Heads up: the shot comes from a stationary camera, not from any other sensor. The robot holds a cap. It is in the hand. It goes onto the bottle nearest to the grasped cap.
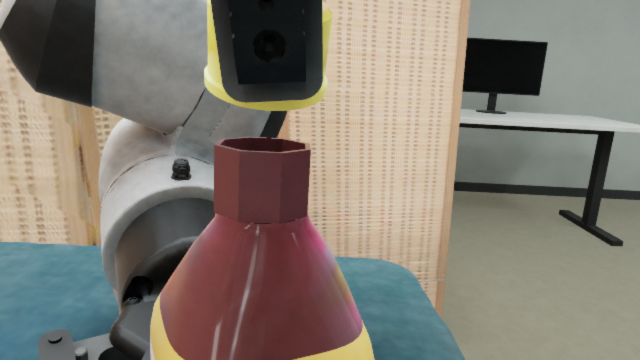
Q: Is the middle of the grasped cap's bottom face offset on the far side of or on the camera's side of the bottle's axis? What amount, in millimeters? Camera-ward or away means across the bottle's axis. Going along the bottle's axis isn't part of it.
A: 1 mm to the camera's side

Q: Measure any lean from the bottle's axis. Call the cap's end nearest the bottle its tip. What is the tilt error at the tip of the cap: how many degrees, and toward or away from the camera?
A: 21° away from the camera

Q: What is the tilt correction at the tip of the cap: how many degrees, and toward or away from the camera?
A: 21° toward the camera

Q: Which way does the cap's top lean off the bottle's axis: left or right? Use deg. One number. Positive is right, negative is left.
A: 2

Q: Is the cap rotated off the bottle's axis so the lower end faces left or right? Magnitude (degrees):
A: 2 degrees left
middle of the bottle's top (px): x=264, y=143
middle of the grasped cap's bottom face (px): x=266, y=85
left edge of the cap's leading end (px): x=203, y=80
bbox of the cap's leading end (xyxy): [204, 62, 325, 113]
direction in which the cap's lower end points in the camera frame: [-0.12, 0.82, 0.56]
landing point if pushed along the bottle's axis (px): x=264, y=144
